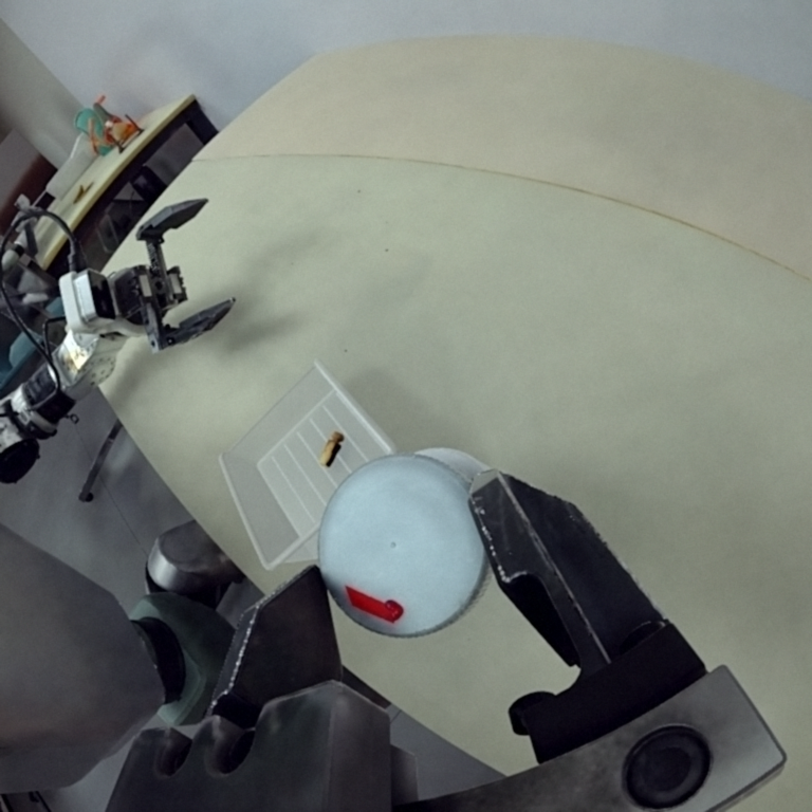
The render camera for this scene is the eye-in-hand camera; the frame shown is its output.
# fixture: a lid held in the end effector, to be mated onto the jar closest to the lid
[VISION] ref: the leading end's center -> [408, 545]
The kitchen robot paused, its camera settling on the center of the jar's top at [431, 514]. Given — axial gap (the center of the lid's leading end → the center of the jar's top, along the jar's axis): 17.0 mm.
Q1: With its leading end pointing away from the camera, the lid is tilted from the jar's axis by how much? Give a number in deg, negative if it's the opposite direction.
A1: -4

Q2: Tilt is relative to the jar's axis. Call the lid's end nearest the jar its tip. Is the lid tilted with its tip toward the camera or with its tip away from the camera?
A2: It's tilted 4° with its tip toward the camera.

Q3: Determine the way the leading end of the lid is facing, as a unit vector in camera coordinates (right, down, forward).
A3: [0.41, 0.32, 0.86]

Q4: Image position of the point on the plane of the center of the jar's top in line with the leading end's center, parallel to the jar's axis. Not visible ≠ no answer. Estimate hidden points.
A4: [424, 548]
